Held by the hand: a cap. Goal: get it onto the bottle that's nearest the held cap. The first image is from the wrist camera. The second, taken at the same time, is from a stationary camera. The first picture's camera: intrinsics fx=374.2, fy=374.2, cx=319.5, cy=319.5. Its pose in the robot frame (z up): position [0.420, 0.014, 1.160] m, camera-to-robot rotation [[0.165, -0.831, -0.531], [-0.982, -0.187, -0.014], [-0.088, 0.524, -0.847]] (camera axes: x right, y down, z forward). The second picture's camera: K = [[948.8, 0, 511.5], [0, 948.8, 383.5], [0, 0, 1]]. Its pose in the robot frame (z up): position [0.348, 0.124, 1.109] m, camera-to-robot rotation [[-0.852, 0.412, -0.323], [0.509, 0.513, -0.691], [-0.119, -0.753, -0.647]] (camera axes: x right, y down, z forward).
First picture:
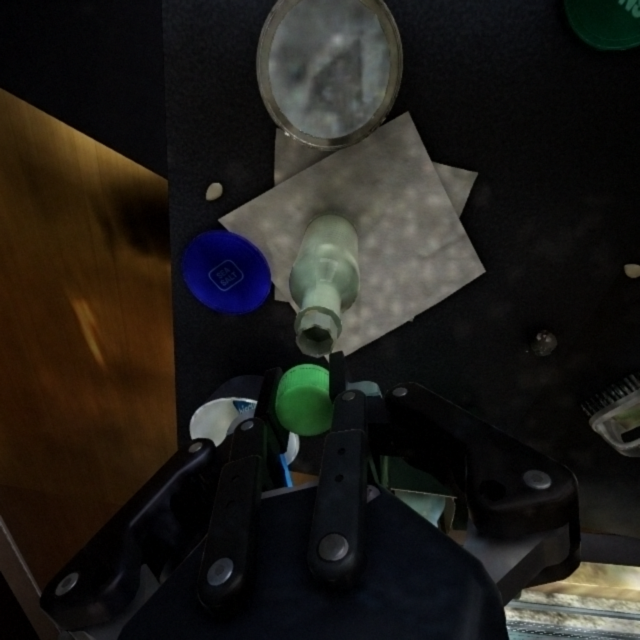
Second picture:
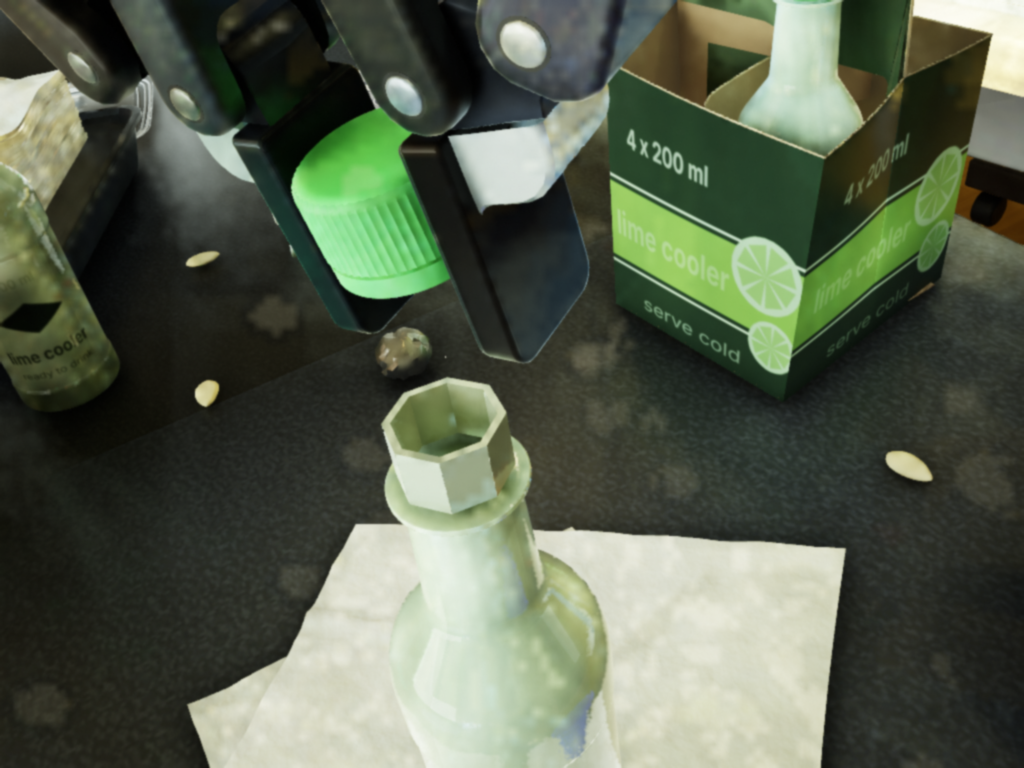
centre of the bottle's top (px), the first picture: (315, 341)
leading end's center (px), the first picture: (308, 390)
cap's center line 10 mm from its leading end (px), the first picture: (307, 403)
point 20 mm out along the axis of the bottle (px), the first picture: (311, 365)
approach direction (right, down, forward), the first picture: [0.09, -0.52, 0.85]
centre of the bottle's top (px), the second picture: (442, 418)
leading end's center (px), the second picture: (419, 239)
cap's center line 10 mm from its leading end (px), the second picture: (392, 182)
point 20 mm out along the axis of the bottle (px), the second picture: (421, 323)
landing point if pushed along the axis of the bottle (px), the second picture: (455, 410)
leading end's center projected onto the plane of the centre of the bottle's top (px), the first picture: (315, 345)

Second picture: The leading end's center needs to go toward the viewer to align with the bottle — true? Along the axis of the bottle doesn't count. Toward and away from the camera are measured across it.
yes

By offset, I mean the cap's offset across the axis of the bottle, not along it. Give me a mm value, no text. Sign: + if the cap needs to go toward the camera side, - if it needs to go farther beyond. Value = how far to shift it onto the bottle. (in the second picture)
1.1

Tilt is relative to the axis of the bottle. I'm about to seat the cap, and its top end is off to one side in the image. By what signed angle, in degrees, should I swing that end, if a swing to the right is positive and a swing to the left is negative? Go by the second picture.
12°

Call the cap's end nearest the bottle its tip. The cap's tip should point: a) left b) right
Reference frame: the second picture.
a

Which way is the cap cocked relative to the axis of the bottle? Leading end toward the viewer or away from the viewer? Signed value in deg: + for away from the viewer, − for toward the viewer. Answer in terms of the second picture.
0

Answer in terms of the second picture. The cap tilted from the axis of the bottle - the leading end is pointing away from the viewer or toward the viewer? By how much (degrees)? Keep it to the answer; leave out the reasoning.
0°
